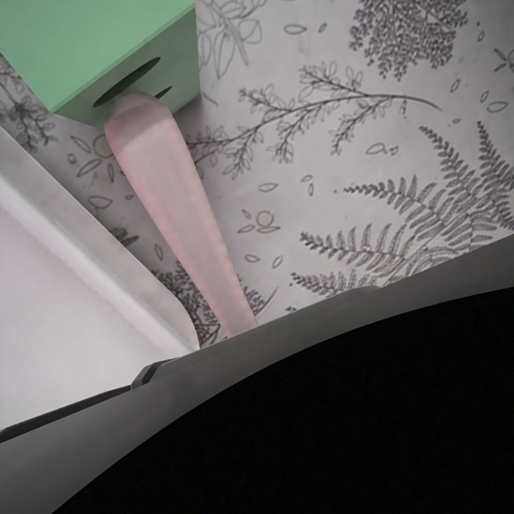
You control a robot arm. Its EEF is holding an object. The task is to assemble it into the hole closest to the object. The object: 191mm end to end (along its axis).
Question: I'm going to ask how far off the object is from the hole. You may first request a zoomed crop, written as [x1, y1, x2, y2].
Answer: [70, 0, 370, 300]
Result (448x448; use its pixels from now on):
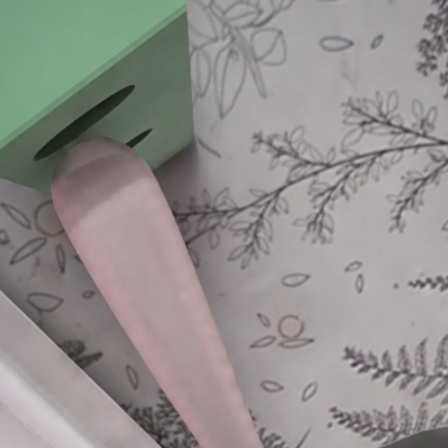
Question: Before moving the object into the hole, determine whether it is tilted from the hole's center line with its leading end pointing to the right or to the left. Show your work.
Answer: Leading end at [77, 139]
30 mm back along its center line: [170, 320]
If it were straight, that would be at [199, 303]
The difference has a component of 33.2 px to the left
At about 6.01 px/mm, that's 33.2 / 6.01 = 5.5 mm
Its rear end leans asin(5.5 / 30) = 11° that way, so its leading end points to the right
=> Right
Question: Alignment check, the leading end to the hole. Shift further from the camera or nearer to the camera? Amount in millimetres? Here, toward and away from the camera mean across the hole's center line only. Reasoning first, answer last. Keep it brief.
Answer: Leading end at [77, 139], hole at [83, 123]
Gap along the axis ≈ 0.4 mm
Pushed straight in, it lands at [75, 136]
Its miss has a component of 6.1 px further from the camera
Scale that way ≈ 2.12 px/mm
Offset = 6.1 / 2.12 = 2.9 mm
=> Nearer, 2.9 mm
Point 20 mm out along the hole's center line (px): [170, 242]
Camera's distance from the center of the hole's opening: 8.7 cm
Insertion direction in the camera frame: [-0.56, -0.77, -0.29]
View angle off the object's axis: 76 deg
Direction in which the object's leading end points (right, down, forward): [-0.40, -0.87, -0.29]
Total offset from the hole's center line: 3.6 mm
